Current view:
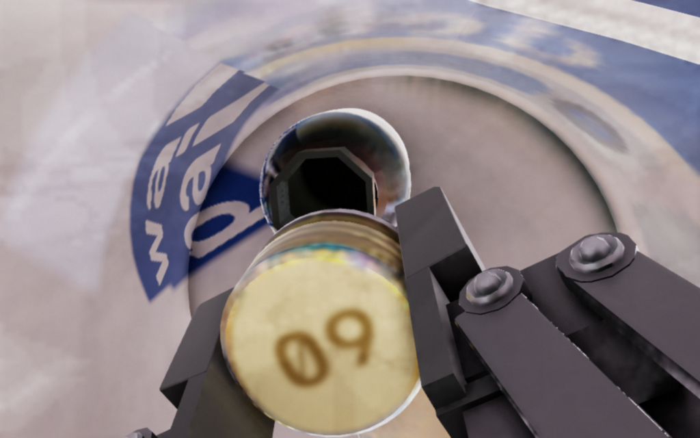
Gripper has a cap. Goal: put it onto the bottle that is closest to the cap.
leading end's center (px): (340, 292)
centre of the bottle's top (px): (322, 202)
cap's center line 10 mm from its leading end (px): (332, 321)
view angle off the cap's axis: 25°
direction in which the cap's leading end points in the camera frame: [0.09, -0.28, 0.95]
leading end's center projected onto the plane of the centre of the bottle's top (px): (352, 247)
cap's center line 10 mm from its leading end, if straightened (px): (333, 314)
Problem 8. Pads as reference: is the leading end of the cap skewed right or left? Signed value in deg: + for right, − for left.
0
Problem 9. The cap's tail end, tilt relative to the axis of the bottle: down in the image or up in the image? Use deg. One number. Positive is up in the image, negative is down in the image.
-7
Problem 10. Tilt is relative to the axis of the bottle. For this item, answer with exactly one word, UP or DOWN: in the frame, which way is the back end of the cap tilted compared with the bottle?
DOWN
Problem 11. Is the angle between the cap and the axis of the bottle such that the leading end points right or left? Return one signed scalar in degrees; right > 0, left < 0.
1
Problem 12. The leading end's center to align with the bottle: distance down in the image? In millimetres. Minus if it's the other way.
-9.4
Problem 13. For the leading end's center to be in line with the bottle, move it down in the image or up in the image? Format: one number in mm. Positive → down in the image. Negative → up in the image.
-9.4
